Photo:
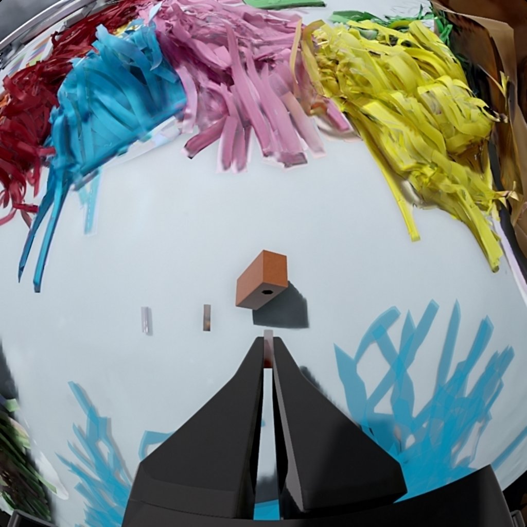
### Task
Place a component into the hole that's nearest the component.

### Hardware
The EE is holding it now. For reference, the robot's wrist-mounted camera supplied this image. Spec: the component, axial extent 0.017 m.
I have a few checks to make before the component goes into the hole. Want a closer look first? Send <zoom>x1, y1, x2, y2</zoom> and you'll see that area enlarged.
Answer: <zoom>210, 260, 340, 390</zoom>
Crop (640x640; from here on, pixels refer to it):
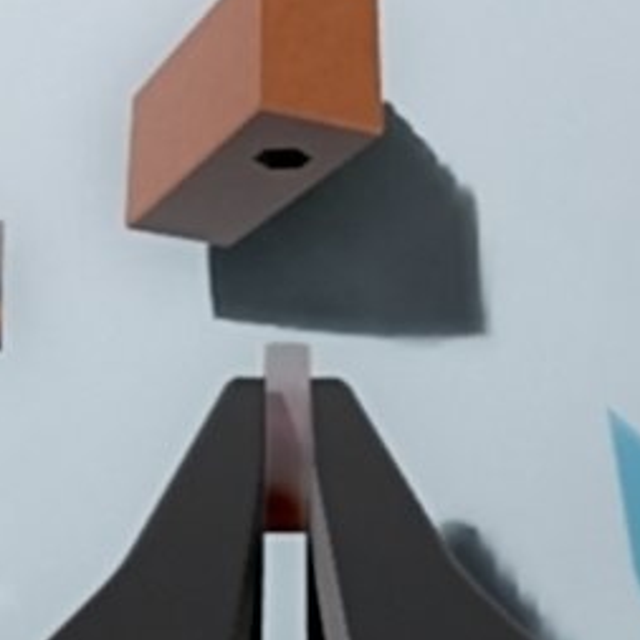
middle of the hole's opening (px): [282, 159]
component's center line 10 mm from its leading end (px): [286, 456]
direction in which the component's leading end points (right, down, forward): [0.01, -0.92, 0.40]
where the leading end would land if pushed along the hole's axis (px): [288, 168]
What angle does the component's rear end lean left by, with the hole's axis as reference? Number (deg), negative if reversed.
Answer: 0.0
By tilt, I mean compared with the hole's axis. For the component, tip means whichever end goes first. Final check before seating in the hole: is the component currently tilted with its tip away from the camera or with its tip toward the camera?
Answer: It is tilted with its tip 6.1° toward the camera.
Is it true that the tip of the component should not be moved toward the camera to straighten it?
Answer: Yes
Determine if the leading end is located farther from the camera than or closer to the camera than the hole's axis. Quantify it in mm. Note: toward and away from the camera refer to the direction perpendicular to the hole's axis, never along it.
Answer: 2.3 mm farther
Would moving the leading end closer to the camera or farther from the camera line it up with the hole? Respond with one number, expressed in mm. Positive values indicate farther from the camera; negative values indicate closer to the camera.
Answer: -2.3
